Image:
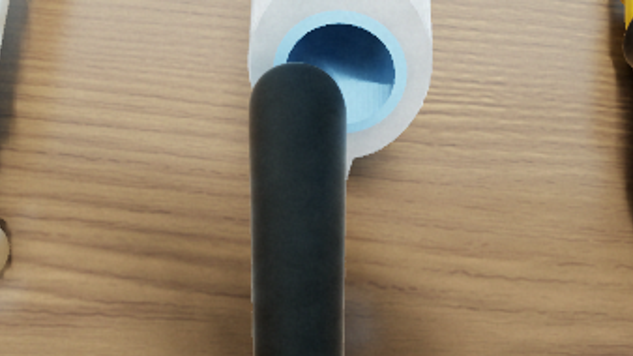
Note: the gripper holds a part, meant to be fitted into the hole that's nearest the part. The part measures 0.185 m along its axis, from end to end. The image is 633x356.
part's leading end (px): [298, 95]
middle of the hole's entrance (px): [340, 77]
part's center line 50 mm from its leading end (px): [297, 314]
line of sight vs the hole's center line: 36°
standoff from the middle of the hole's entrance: 0.5 mm
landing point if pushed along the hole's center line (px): [298, 93]

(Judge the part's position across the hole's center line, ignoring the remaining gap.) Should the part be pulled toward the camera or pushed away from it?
pulled

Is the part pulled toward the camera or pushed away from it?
pushed

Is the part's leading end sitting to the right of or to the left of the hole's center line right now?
left

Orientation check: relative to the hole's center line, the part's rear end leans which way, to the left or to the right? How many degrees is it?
right, 1°
